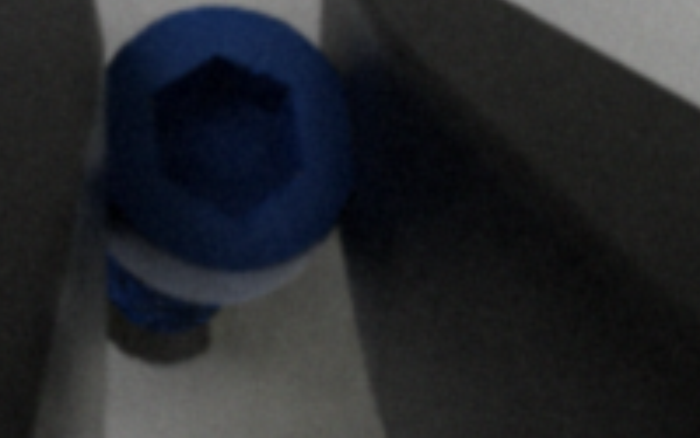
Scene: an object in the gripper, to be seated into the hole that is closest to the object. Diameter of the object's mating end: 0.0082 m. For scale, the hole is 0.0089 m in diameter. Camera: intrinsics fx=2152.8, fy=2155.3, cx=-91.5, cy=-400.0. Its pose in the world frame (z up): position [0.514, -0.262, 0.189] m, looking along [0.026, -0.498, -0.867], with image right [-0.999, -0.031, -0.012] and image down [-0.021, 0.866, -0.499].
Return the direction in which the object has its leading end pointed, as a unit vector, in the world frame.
[0.01, -0.02, -1.00]
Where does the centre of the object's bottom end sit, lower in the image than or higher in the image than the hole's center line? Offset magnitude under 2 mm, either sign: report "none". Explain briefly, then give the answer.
Leading end at (164, 260), hole at (161, 283)
Gap along the axis ≈ 2.8 mm
Pushed straight in, it lands at (160, 271)
Its miss has a component of 12.2 px up in the image
Scale that way ≈ 17.23 px/mm
Offset = 12.2 / 17.23 = 0.7 mm
So: none
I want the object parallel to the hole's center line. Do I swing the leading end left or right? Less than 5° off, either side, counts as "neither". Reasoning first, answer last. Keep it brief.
Leading end at (164, 260)
20 mm back along its center line: (206, 174)
If it were straight, that would be at (200, 168)
The difference has a component of 5.6 px right
At about 19.85 px/mm, that's 5.6 / 19.85 = 0.3 mm
Its top leans asin(0.3 / 20) = 1° that way, so its leading end points left
So: neither
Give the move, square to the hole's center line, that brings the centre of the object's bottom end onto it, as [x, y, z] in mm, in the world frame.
[0.0, 0.7, 0.0]
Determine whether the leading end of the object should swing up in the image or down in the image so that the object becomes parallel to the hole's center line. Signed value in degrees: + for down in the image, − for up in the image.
1
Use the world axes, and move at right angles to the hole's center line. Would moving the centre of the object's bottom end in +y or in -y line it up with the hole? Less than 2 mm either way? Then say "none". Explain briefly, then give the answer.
Move right ≈ 0.0 mm, along [-1.00, -0.03, 0.00]
Move down in the image ≈ 0.7 mm, along [-0.03, 1.00, 0.00]
y: 0.0 × -0.03 + 0.7 × 1.0 = 0.7 mm
So: none
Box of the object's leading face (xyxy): [94, 189, 234, 333]
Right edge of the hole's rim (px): (237, 283)
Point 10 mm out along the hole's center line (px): (177, 243)
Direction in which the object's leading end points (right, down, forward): [0.00, 0.48, 0.87]
